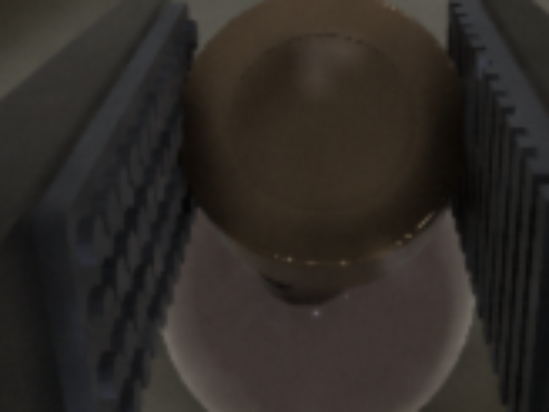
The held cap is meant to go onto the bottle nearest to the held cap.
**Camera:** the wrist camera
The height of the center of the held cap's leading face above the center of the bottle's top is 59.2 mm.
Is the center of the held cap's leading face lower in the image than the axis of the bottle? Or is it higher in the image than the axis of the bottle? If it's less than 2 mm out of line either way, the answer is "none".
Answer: lower

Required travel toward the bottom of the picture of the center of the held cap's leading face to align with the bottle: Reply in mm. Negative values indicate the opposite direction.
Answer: -5.9

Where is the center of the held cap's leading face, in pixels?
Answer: (325, 163)

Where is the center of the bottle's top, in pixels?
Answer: (297, 224)

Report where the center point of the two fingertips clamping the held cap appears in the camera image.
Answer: (324, 98)

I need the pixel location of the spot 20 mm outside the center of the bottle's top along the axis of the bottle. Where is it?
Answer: (289, 197)

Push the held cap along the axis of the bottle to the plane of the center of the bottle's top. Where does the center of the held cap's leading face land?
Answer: (338, 257)

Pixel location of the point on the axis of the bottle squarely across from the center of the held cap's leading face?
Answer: (262, 115)

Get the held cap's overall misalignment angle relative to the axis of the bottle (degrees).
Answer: 1
